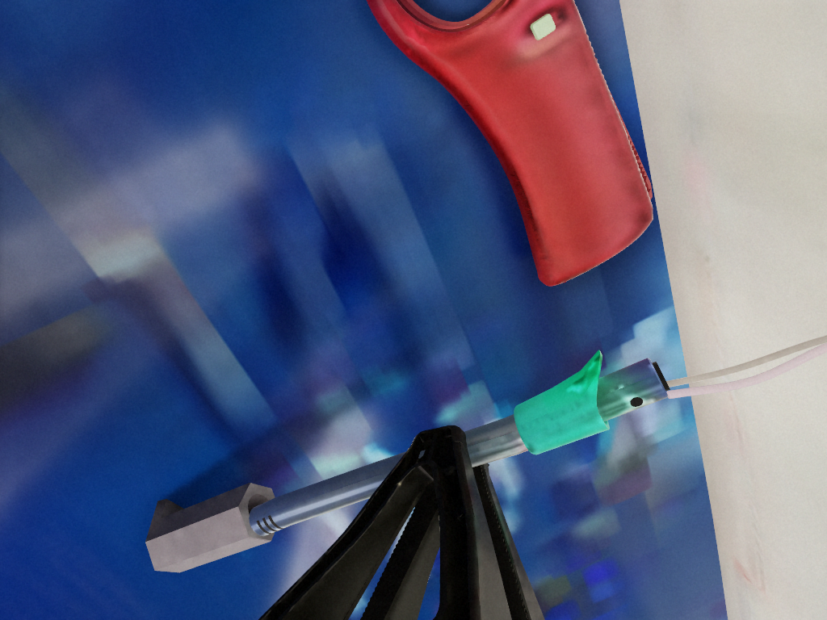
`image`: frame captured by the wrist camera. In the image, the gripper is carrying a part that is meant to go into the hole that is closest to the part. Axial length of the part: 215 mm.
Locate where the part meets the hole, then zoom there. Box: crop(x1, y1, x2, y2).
crop(190, 490, 320, 620)
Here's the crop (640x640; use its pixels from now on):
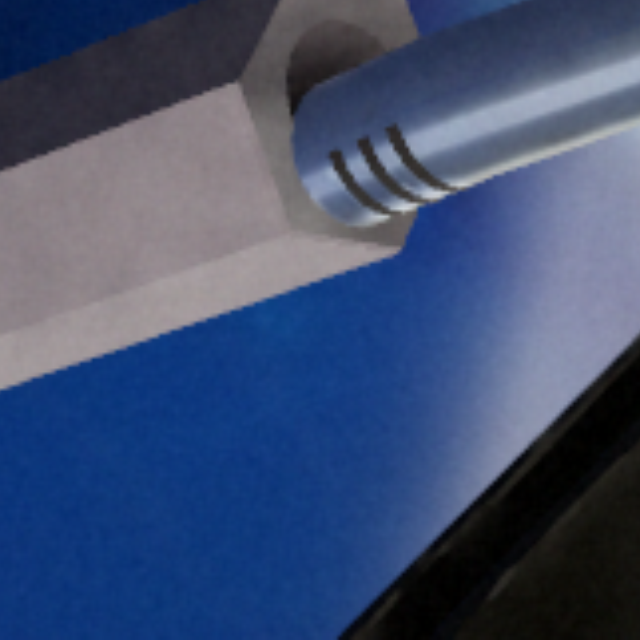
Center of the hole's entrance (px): [350, 105]
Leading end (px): [335, 158]
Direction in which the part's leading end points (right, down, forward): [-0.85, 0.41, 0.35]
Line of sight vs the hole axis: 48°
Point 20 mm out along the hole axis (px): [574, 21]
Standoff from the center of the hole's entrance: 0.16 cm
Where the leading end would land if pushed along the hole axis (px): [317, 164]
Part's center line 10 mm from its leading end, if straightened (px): [448, 117]
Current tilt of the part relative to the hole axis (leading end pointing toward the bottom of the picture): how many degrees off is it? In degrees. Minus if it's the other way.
0
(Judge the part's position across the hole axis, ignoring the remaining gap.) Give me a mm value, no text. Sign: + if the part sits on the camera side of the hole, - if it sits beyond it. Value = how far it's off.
4.4
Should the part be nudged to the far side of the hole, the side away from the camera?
Yes
